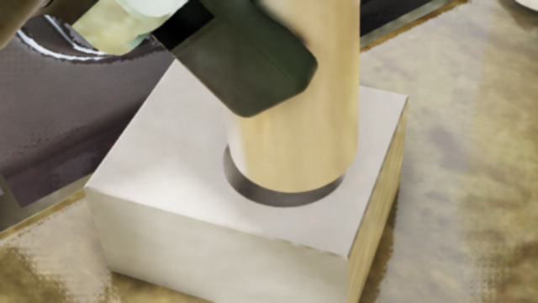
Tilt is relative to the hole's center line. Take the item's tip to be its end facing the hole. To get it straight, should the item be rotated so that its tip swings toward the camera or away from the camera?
Toward the camera
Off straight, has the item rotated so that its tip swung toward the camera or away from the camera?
Away from the camera
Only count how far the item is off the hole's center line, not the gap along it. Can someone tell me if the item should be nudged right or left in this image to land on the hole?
It should be nudged left.
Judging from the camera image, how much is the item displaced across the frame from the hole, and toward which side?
2.3 mm toward the right
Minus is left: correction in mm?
-2.3 mm
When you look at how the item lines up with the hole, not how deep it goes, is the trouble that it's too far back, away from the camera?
No
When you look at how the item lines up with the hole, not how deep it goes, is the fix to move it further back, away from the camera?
Yes
